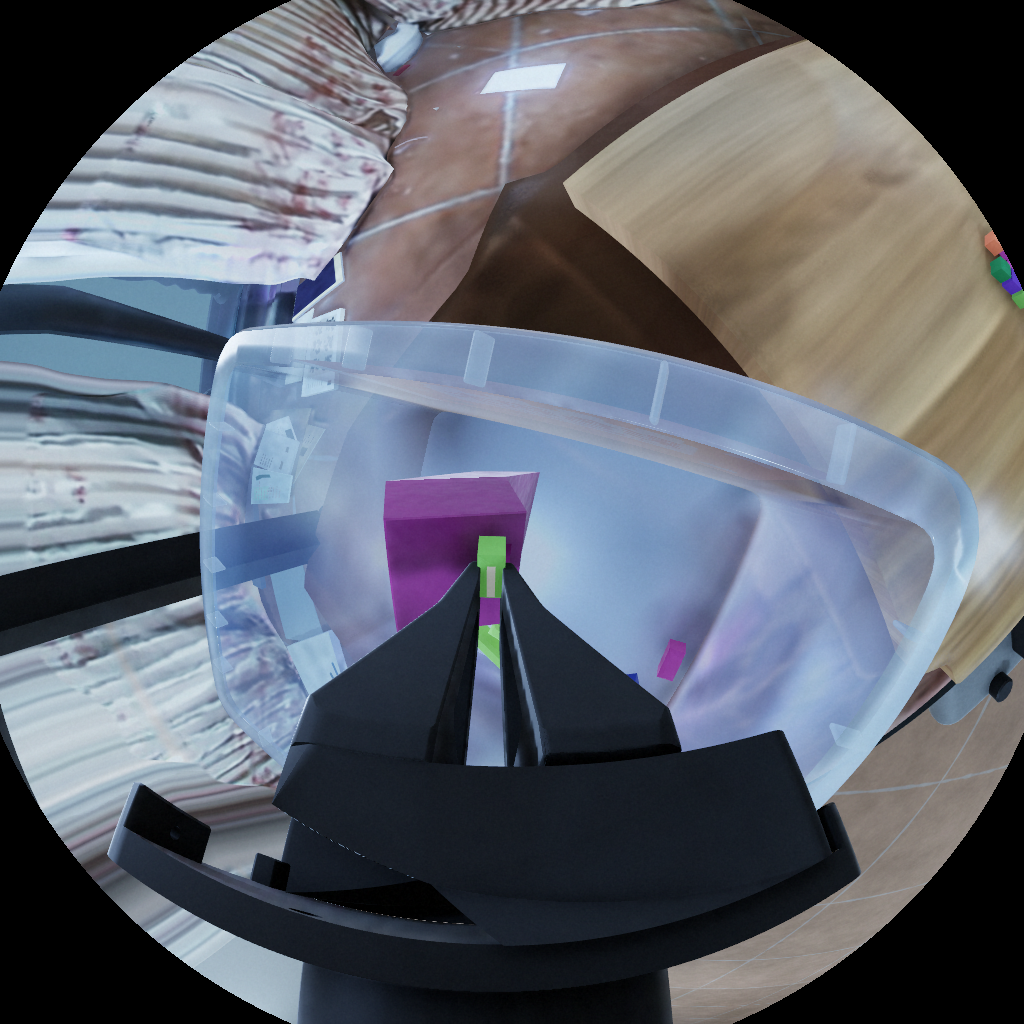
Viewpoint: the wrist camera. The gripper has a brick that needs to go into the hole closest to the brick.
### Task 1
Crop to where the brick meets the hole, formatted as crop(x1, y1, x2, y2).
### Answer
crop(430, 480, 570, 620)
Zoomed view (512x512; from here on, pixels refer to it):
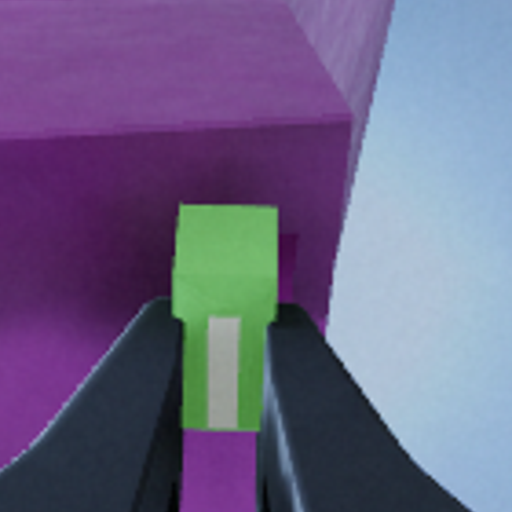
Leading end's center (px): (226, 284)
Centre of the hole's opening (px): (239, 317)
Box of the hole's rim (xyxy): [184, 232, 298, 396]
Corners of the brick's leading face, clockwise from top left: (180, 204), (276, 207), (270, 358), (180, 355)
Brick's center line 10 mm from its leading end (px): (223, 359)
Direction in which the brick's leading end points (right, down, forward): [-0.02, -0.50, 0.87]
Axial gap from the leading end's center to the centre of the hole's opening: 4 mm
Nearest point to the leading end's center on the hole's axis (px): (249, 344)
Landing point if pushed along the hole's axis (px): (216, 257)
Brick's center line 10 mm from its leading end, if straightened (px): (254, 356)
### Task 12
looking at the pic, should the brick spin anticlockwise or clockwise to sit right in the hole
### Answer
clockwise
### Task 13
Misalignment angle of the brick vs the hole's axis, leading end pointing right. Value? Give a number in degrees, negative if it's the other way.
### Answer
13
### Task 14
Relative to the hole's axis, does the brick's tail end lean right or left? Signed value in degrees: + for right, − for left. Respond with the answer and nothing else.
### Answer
-13
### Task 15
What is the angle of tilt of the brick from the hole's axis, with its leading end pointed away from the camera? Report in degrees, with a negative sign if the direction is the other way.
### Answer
4
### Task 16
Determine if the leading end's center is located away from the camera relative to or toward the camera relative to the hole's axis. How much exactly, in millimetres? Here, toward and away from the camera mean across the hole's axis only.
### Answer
Toward, 7 mm
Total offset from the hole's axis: 7 mm
